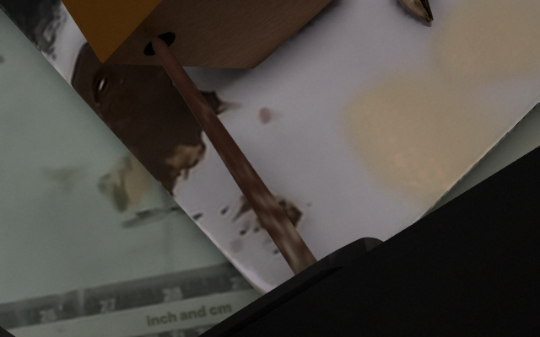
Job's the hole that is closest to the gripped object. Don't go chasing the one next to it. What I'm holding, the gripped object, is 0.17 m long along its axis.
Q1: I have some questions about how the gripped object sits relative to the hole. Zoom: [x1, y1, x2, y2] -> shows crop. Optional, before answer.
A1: [90, 0, 240, 150]
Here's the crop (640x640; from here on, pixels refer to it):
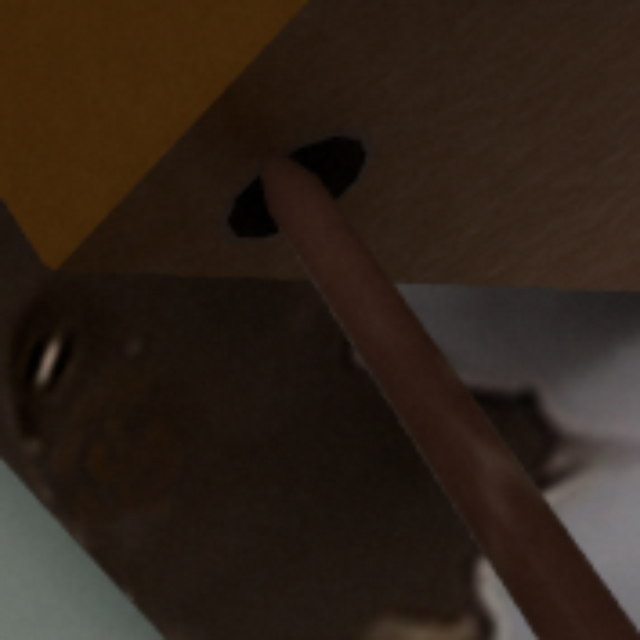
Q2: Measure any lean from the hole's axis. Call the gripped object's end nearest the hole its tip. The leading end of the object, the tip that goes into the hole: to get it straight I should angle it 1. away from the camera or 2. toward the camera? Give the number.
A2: 1
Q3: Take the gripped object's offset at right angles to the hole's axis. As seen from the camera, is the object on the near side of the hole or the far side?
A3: near
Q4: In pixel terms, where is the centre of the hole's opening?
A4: [297, 188]
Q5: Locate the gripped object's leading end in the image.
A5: [272, 163]
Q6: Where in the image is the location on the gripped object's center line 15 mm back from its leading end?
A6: [431, 402]
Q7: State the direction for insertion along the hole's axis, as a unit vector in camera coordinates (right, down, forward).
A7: [-0.55, -0.82, 0.14]
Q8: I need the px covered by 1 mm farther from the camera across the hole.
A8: 7.8
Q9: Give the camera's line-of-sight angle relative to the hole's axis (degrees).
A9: 66
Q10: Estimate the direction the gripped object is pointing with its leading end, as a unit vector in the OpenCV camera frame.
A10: [-0.55, -0.83, 0.07]
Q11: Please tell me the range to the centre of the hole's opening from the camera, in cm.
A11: 14.0 cm
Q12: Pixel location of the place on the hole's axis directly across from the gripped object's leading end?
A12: [305, 199]
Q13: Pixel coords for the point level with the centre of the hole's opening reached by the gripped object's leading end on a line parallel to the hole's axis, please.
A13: [265, 152]
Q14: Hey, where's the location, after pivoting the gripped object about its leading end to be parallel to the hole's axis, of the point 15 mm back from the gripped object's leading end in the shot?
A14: [428, 397]
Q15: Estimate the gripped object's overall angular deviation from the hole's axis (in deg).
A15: 4
